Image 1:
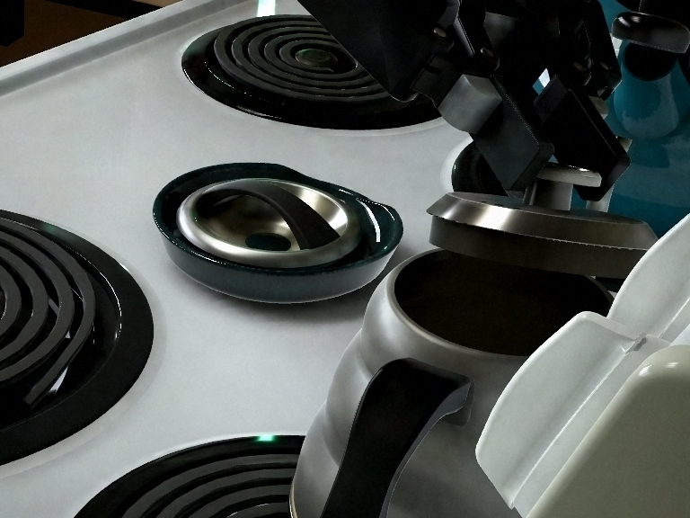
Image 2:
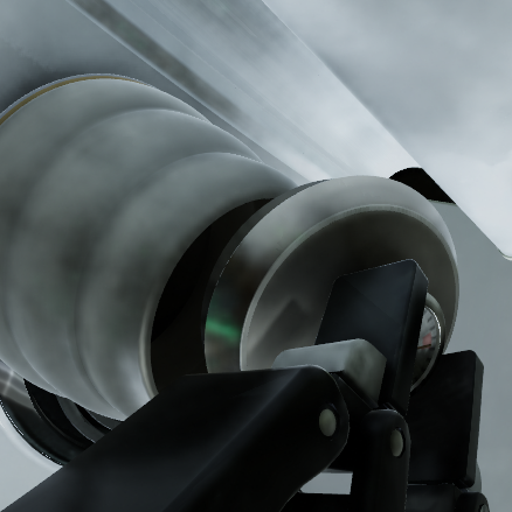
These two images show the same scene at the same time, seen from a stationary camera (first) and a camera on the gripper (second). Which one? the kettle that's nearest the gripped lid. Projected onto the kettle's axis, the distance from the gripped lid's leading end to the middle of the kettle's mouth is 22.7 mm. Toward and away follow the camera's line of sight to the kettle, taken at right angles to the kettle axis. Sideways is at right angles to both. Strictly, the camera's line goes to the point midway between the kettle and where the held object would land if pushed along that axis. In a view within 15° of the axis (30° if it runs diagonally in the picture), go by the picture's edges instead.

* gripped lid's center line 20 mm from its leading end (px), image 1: [547, 201]
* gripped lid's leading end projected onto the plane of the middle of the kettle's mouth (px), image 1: [528, 313]
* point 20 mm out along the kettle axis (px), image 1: [511, 250]
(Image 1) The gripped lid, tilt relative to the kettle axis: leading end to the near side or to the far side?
near side
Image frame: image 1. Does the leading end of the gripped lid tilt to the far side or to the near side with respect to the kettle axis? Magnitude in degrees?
22 deg to the near side
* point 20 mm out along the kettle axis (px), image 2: [303, 341]
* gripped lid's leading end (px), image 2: [329, 308]
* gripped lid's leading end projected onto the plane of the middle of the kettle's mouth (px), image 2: [271, 287]
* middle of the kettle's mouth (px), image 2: [253, 320]
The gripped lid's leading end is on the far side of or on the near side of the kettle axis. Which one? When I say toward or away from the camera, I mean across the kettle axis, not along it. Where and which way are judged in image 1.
near side
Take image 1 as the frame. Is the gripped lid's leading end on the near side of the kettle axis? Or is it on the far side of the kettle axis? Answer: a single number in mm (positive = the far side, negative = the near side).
-6.7
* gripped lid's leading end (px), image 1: [538, 257]
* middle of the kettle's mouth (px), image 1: [502, 299]
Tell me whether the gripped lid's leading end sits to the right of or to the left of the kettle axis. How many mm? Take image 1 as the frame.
10.0 mm right
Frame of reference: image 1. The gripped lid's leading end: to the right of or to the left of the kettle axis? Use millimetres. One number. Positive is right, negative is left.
10.0
